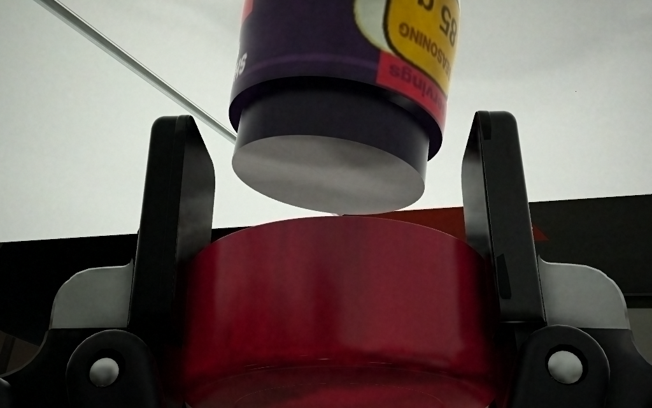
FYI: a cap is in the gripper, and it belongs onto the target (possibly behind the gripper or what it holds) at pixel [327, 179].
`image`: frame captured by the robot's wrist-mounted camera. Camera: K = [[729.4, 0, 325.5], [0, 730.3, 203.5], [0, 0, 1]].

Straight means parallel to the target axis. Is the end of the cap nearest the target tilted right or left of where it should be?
left
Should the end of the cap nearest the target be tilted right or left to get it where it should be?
right
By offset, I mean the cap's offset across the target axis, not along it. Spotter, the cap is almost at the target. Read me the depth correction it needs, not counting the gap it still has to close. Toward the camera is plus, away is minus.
-25.3 mm
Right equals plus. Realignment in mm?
-4.7 mm
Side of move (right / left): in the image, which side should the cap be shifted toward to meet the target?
Left
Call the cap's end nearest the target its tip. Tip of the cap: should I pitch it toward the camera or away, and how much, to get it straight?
Toward, 8°
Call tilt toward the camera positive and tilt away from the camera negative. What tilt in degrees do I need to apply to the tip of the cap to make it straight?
+8°
